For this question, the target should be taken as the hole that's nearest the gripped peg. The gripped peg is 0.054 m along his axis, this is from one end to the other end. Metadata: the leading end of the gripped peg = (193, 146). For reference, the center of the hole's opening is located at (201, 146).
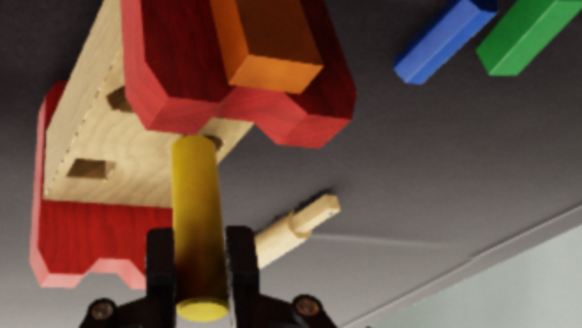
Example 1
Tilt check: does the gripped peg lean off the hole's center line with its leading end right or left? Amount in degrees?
right, 4 degrees
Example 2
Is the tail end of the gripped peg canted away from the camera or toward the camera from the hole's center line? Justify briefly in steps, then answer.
Leading end at (193, 146)
50 mm back along its center line: (201, 297)
If it were straight, that would be at (214, 303)
The difference has a component of 5.8 px toward the camera
At about 0.95 px/mm, that's 5.8 / 0.95 = 6.1 mm
Its tail end leans asin(6.1 / 50) = 7° that way, so its leading end points away from the camera
Answer: toward
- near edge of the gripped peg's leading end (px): (191, 133)
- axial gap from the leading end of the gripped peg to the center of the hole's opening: 1.5 mm
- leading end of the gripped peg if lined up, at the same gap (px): (202, 150)
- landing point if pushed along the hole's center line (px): (192, 142)
